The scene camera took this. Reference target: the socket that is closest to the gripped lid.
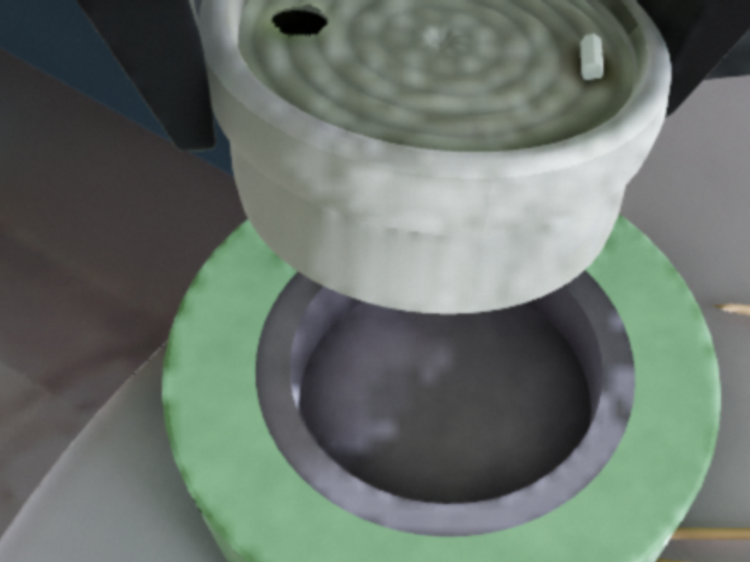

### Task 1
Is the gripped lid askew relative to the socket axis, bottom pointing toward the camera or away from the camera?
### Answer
toward
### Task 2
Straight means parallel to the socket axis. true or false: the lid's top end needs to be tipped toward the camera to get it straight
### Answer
true
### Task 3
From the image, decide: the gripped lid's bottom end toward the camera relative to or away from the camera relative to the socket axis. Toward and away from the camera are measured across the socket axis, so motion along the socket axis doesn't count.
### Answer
toward
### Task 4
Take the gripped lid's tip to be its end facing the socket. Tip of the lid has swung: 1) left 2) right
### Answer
1
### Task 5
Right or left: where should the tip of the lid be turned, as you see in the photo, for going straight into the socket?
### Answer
right
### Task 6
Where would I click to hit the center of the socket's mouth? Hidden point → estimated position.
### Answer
(448, 361)
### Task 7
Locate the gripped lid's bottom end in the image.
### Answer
(431, 181)
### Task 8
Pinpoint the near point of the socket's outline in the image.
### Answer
(445, 503)
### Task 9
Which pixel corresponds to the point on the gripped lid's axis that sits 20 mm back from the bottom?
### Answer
(442, 23)
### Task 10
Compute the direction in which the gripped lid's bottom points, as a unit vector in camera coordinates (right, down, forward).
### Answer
[-0.12, 0.57, 0.81]
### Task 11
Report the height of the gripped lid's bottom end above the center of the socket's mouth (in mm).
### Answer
42 mm
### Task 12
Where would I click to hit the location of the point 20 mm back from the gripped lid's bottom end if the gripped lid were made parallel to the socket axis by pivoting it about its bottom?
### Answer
(432, 42)
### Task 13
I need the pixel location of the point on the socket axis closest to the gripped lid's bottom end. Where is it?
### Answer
(456, 178)
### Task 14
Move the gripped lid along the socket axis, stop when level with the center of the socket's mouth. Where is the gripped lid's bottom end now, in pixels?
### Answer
(429, 364)
